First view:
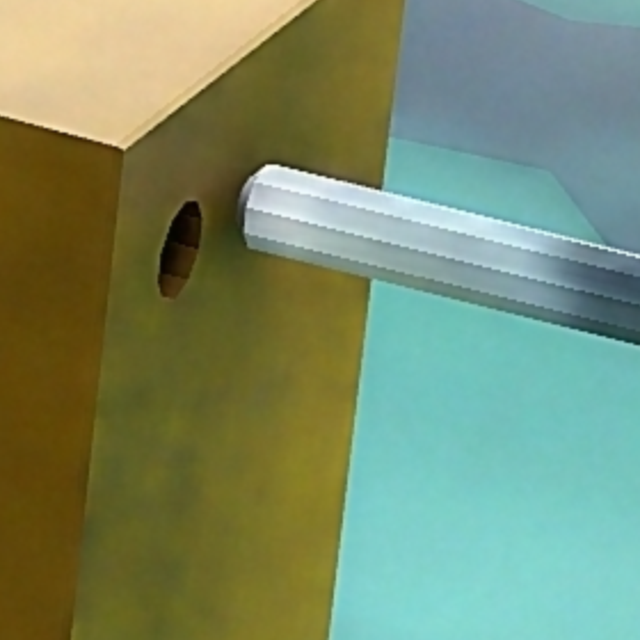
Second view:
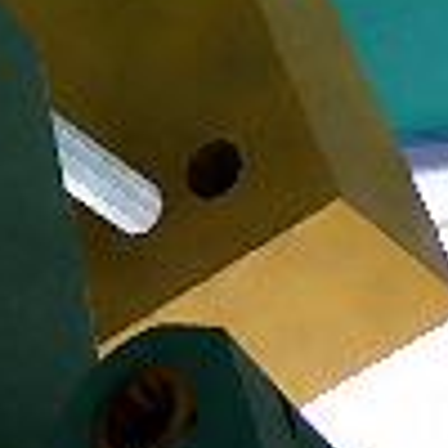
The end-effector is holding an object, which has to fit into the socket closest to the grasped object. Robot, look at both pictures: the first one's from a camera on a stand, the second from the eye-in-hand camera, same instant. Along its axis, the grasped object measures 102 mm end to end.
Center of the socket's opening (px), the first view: (180, 250)
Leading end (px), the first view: (247, 202)
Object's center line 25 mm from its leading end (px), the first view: (618, 295)
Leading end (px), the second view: (144, 211)
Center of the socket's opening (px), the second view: (213, 169)
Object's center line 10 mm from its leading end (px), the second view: (91, 174)
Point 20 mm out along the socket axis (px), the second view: (105, 85)
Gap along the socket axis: 1 mm
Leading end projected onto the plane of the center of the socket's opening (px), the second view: (148, 214)
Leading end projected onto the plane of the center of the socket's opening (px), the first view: (235, 199)

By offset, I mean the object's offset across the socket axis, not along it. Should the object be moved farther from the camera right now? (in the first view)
No

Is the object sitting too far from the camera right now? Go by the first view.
Yes

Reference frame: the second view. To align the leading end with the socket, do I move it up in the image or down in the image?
Up

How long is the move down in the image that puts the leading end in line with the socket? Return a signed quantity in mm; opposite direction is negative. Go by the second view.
-8

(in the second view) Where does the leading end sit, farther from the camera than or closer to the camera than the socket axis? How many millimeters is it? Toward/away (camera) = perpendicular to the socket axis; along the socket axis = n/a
Farther, 4 mm

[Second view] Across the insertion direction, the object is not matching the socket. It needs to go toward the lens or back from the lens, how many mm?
Toward the lens, 4 mm.

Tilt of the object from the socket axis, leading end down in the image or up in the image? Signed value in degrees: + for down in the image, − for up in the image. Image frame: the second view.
0
